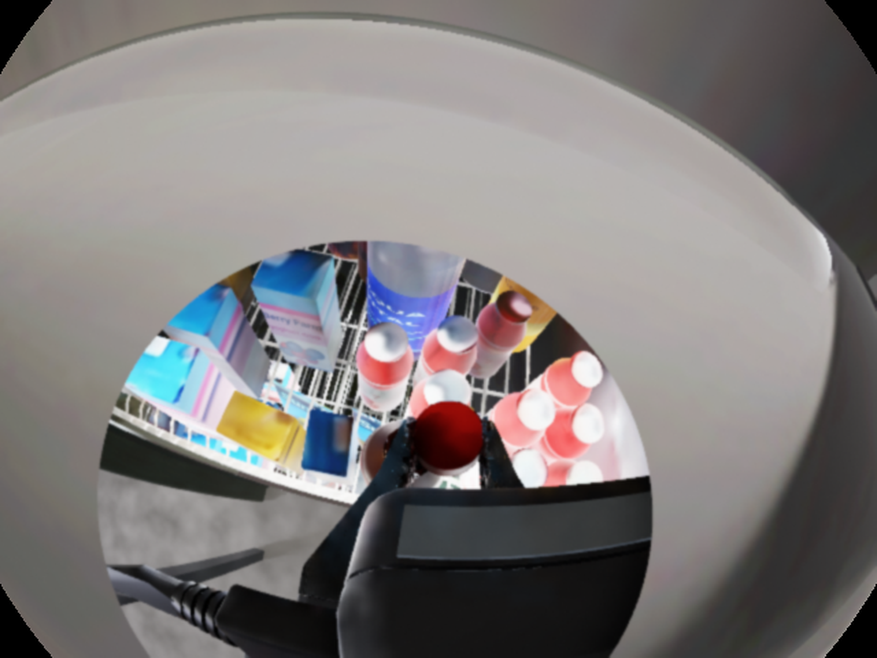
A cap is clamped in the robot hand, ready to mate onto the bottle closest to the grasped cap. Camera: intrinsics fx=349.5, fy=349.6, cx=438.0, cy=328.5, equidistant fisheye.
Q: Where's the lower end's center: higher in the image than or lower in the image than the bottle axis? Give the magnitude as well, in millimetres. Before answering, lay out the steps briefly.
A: Lower end at x=448, y=441, bottle at x=411, y=448
Gap along the axis ≈ 13.5 mm
Pushed straight on, it lands at x=442, y=447
Its miss has a component of 2.0 px toward the top of the picture
Scale that way ≈ 2.07 px/mm
Offset = 2.0 / 2.07 = 1.0 mm
So: 1.0 mm higher
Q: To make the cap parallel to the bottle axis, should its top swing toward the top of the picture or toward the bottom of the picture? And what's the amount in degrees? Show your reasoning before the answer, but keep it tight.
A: Lower end at x=448, y=441
10 mm back along its center line: x=448, y=437
If it were straight, that would be at x=453, y=437
The difference has a component of 0.0 px toward the top of the picture
At about 2.36 px/mm, that's 0.0 / 2.36 = 0.0 mm
Its top leans asin(0.0 / 10) = 0° that way
So: 0°
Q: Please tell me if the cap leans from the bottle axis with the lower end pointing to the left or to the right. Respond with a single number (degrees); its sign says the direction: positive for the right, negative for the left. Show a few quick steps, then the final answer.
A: Lower end at x=448, y=441
10 mm back along its center line: x=448, y=437
If it were straight, that would be at x=453, y=437
The difference has a component of 4.5 px to the left
At about 2.4 px/mm, that's 4.5 / 2.4 = 1.9 mm
Its top leans asin(1.9 / 10) = 11° that way, so its lower end points to the right
So: 11
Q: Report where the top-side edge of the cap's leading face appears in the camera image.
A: x=447, y=408
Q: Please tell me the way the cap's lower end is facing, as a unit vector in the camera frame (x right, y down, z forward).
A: [0.01, 0.50, 0.87]
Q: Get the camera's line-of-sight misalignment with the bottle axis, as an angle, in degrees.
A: 12
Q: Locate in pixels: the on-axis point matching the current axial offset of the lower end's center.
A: x=414, y=442
